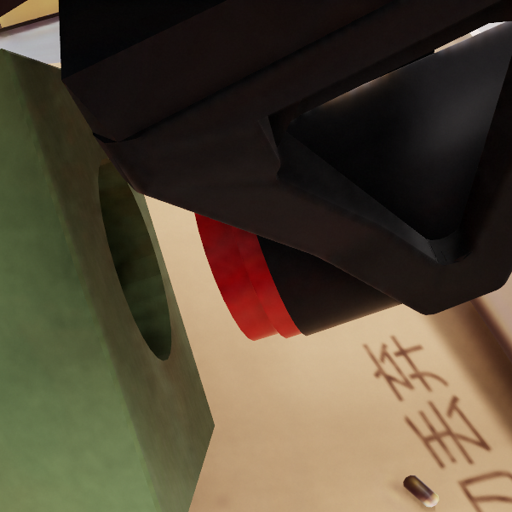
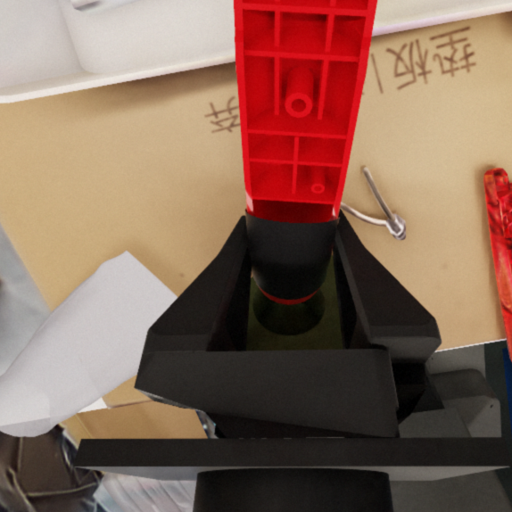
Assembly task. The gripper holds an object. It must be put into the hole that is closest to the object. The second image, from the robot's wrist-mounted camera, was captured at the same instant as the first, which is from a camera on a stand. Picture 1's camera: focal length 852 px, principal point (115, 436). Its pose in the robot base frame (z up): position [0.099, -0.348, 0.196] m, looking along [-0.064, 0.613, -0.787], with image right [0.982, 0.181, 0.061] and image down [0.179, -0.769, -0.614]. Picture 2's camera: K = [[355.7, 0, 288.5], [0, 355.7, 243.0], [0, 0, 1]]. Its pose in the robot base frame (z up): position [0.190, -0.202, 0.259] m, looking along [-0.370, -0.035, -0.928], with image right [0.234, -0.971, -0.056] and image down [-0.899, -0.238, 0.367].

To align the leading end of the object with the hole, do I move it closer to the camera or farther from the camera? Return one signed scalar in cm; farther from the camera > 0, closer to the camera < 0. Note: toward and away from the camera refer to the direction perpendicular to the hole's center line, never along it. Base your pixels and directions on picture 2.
-0.64
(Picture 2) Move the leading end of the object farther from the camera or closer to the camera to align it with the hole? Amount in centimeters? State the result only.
Closer, 0.64 cm
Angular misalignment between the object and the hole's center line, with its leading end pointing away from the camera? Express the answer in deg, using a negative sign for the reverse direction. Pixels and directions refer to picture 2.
6.6
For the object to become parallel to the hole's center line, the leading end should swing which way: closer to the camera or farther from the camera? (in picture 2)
Closer
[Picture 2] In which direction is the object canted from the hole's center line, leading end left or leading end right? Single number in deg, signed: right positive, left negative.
-1.4
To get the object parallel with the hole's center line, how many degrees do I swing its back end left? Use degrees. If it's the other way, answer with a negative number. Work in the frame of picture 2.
1.4
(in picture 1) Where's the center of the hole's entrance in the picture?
(137, 261)
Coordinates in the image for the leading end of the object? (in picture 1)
(227, 257)
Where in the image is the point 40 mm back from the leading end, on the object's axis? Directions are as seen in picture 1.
(434, 177)
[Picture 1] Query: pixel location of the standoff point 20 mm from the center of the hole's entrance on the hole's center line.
(236, 229)
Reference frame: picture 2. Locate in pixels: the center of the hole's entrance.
(289, 302)
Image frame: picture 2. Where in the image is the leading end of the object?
(288, 275)
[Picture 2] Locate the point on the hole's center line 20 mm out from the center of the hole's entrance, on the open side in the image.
(289, 281)
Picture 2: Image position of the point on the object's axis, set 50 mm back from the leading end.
(292, 214)
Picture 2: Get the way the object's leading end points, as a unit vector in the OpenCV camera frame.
[-0.03, 0.59, 0.80]
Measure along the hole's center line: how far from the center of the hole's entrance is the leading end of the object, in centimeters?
1.66 cm
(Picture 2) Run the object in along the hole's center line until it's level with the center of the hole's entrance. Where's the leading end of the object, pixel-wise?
(288, 293)
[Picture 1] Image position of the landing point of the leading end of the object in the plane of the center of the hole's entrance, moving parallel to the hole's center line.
(148, 281)
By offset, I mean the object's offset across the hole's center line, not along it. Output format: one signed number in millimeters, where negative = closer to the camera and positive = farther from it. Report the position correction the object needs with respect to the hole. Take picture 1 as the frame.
-4.6
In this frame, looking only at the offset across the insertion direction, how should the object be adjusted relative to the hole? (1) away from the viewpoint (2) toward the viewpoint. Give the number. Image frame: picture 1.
2
